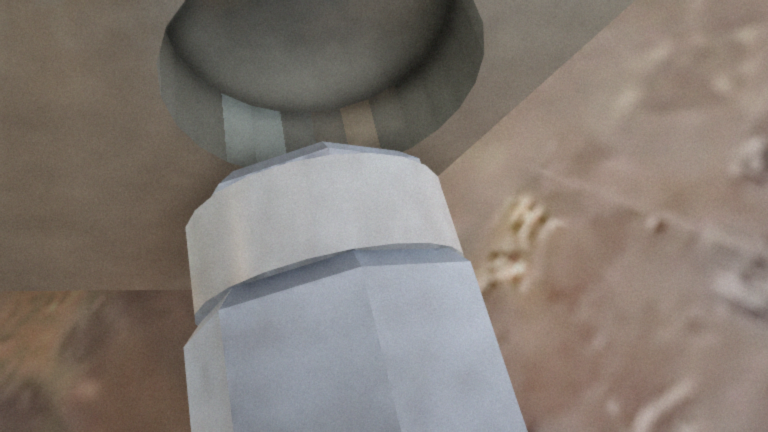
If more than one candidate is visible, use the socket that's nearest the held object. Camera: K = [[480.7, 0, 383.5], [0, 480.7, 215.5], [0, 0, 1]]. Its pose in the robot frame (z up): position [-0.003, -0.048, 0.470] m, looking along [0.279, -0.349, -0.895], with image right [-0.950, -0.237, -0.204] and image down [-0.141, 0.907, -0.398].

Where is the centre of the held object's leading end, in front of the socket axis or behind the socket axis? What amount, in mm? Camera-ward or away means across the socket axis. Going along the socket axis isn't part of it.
Behind, 10.8 mm
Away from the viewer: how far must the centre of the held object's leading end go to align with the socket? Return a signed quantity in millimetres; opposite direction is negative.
-10.8
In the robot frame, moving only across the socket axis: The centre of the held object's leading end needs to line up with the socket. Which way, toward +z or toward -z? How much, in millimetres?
+z, 9.7 mm
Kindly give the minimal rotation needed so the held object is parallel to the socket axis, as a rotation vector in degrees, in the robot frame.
[4, 2, -1]
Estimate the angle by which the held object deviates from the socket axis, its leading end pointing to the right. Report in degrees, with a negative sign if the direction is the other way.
-2
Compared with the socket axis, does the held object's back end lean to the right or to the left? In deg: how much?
Right, 2°
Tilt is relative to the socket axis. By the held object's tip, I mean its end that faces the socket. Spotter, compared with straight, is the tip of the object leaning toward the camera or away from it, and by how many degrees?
Toward the camera, 4°
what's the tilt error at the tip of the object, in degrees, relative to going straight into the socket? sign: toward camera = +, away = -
+4°
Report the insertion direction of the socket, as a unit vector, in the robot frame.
[0.45, -0.89, 0.00]
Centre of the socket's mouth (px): [331, 88]
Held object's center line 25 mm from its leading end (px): [364, 423]
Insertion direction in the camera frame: [-0.21, -0.87, 0.44]
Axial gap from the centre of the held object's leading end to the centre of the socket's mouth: 6.3 mm
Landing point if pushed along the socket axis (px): [307, 154]
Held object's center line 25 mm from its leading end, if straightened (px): [354, 425]
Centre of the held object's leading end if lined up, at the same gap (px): [341, 137]
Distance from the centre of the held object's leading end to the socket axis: 11.5 mm
